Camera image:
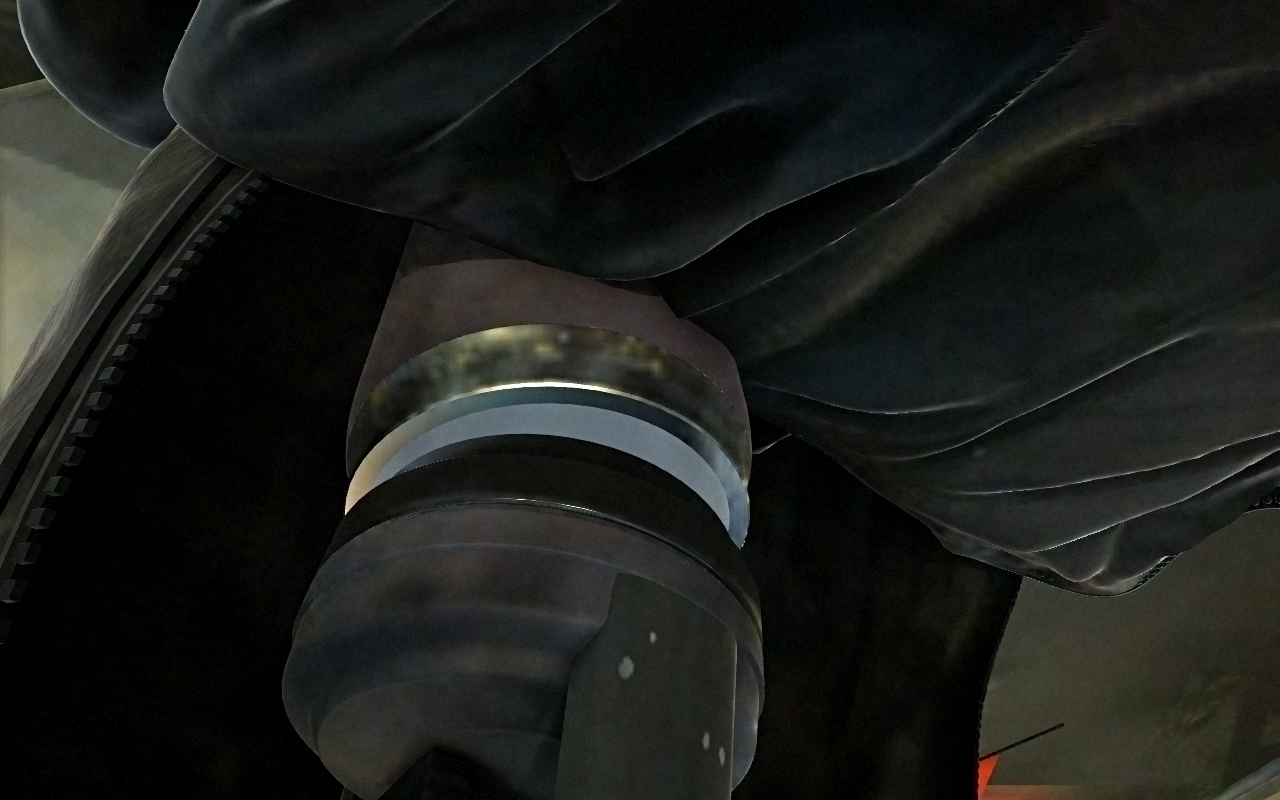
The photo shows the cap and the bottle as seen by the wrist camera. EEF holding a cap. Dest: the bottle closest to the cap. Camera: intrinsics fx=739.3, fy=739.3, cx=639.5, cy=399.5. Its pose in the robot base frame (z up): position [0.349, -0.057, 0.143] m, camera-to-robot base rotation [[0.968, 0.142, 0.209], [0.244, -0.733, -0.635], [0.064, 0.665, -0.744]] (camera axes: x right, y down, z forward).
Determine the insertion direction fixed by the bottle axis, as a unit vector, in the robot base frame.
[0.00, 0.00, -1.00]

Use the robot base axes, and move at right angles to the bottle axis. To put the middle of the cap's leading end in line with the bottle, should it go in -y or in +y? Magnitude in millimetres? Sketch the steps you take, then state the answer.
Move right ≈ -0.4 mm, along [0.99, 0.15, 0.00]
Move away from the camera ≈ -0.8 mm, along [0.15, -0.99, 0.00]
y: -0.4 × 0.15 + -0.8 × -0.99 = 0.7 mm
Final answer: 0.7 mm +y

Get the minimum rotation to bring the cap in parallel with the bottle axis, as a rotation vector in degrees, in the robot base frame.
[-1, 8, 0]

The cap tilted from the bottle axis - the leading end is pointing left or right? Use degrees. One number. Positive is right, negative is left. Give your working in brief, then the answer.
Leading end at (552, 567)
30 mm back along its center line: (523, 721)
If it were straight, that would be at (548, 724)
The difference has a component of 25.3 px left
At about 6.33 px/mm, that's 25.3 / 6.33 = 4.0 mm
Its rear end leans asin(4.0 / 30) = 8° that way, so its leading end points right
Final answer: 8

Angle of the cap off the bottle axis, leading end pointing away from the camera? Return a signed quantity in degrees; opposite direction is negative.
1

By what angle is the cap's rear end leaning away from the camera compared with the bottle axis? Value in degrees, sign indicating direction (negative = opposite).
-1

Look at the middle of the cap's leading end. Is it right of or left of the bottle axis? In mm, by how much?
0.4 mm right
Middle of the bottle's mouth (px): (551, 535)
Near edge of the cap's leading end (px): (557, 435)
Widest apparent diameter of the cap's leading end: 370 px
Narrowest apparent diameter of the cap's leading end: 225 px
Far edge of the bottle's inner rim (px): (549, 632)
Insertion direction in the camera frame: [-0.06, -0.67, 0.74]
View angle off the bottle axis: 52 degrees
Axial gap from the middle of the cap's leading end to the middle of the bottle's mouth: 7.0 mm
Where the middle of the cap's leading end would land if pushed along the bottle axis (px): (553, 537)
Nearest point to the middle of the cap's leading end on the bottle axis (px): (551, 564)
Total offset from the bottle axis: 0.9 mm
